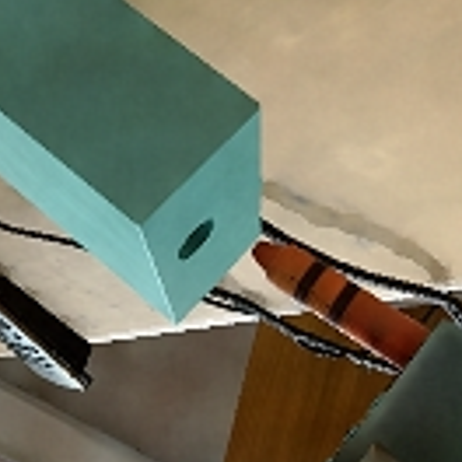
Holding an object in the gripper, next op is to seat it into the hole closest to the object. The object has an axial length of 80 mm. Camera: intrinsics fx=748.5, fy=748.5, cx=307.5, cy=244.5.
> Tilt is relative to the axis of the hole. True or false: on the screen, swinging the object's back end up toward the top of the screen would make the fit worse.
True
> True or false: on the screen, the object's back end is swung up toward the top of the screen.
True
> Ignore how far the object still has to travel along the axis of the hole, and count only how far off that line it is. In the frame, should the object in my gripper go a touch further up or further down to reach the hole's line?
down
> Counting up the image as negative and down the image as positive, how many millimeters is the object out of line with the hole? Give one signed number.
-5.3 mm
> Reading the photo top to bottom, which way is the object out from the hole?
Toward the top
